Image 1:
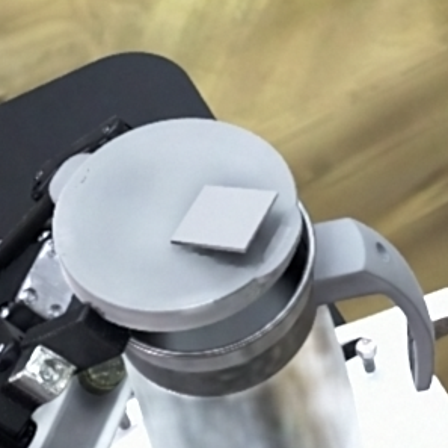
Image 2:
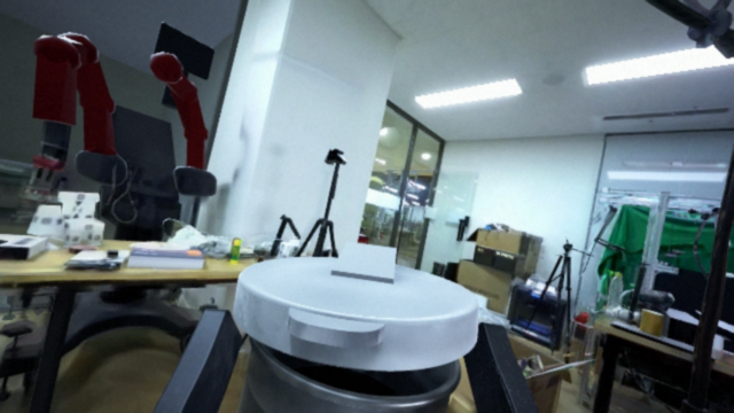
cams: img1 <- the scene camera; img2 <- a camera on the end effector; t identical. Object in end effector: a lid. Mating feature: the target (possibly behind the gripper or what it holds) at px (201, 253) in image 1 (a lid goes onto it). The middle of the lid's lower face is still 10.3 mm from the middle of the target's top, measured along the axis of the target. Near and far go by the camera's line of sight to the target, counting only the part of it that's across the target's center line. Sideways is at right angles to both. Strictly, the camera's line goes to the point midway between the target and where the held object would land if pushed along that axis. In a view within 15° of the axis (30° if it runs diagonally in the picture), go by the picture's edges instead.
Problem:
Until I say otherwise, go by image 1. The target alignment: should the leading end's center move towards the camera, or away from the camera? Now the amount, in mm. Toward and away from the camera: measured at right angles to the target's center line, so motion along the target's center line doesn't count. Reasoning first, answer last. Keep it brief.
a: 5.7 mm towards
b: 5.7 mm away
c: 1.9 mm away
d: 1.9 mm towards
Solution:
Image 1: leading end at [180, 230], target at [201, 253]
Image 2: leading end at [356, 309], target at [356, 329]
Let g be the gap along the axis, d the offset away from image 1's camera, and s the offset to the right in image 1
s ≈ -4.6 mm
In image 1 it looks 10.4 mm out along the axis: 0.55 g + 0.84 d + 0.01 s = 10.4
In image 2 it looks 6.8 mm out along the axis: 0.93 g - 0.24 d + 0.3 s = 6.8
Solving: g = 10.3 mm, d = 5.7 mm
Final answer: a

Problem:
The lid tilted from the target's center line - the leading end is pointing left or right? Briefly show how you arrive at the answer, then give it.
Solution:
Leading end at [180, 230]
20 mm back along its center line: [172, 195]
If it were straight, that would be at [170, 199]
The difference has a component of 3.3 px right
At about 2.91 px/mm, that's 3.3 / 2.91 = 1.1 mm
Its top leans asin(1.1 / 20) = 3° that way, so its leading end points left
Final answer: Left
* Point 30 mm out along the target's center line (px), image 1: [187, 207]
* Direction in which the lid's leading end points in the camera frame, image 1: [0.02, 0.70, 0.72]
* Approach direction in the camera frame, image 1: [0.05, 0.64, 0.77]
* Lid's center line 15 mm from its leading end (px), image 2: [361, 271]
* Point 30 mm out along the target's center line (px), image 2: [371, 258]
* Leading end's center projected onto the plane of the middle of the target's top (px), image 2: [351, 336]
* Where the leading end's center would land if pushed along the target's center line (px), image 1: [185, 245]

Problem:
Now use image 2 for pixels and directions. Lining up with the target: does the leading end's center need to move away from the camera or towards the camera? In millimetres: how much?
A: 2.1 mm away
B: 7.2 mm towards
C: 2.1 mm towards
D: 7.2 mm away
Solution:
D

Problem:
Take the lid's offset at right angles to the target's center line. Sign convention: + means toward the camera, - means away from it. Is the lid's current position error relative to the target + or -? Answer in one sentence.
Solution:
The error is +.

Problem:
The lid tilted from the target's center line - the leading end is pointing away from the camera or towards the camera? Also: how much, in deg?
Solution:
0 deg
